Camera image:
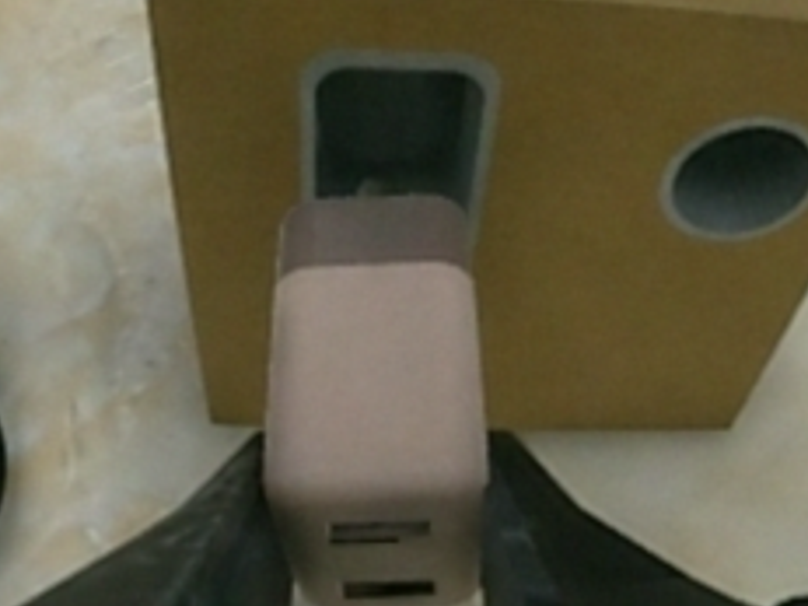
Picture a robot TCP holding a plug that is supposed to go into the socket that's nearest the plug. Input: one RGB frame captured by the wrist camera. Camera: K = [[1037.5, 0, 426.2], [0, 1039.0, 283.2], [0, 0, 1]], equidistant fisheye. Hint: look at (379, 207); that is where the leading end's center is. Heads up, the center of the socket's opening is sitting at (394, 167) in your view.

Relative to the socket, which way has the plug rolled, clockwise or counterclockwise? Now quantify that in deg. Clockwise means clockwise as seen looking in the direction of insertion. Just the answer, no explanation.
Counterclockwise, 6 degrees
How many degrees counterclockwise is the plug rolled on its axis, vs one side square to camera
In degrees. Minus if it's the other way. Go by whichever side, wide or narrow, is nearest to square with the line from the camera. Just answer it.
3
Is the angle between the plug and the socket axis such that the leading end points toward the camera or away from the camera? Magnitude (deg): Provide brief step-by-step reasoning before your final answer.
If it were straight, the plug would be seen about 46° from end-on
It's seen about 47° from end-on
Its tail end leans 47 - 46 = 1° away from the camera, so its leading end points toward the camera
Final answer: Toward, 1 degree
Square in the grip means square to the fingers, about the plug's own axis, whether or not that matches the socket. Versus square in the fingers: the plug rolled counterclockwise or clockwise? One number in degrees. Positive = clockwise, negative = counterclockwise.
-1
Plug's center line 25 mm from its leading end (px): (380, 330)
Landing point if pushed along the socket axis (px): (379, 171)
